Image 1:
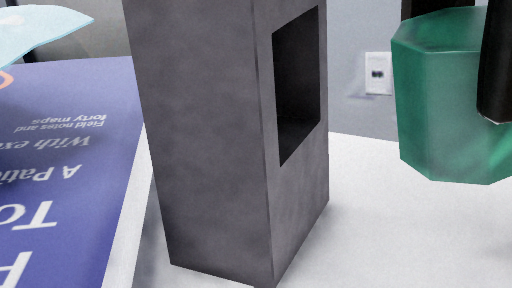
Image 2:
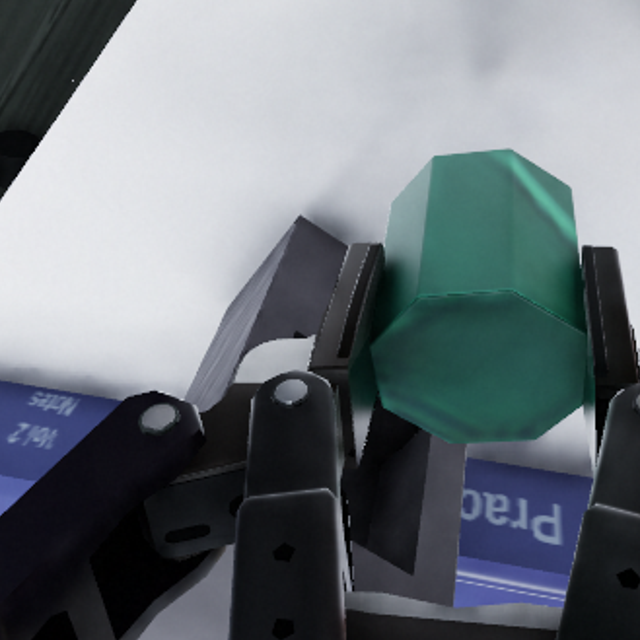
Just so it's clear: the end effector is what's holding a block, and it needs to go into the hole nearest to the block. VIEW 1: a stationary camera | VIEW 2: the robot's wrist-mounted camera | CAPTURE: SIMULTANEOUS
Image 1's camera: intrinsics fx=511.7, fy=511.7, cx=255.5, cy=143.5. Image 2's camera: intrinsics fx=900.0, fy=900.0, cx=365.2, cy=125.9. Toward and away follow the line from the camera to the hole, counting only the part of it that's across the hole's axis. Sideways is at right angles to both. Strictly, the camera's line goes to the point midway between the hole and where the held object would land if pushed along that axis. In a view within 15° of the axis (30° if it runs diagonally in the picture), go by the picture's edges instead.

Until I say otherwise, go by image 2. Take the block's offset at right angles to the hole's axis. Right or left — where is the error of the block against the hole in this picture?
Left

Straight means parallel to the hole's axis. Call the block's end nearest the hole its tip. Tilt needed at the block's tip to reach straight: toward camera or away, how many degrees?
Toward, 4°

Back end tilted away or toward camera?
toward

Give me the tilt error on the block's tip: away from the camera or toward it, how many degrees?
Away from the camera, 4°

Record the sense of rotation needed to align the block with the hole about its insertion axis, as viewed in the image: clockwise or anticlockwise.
clockwise

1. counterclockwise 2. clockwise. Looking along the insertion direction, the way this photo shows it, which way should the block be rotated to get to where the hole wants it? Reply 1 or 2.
2
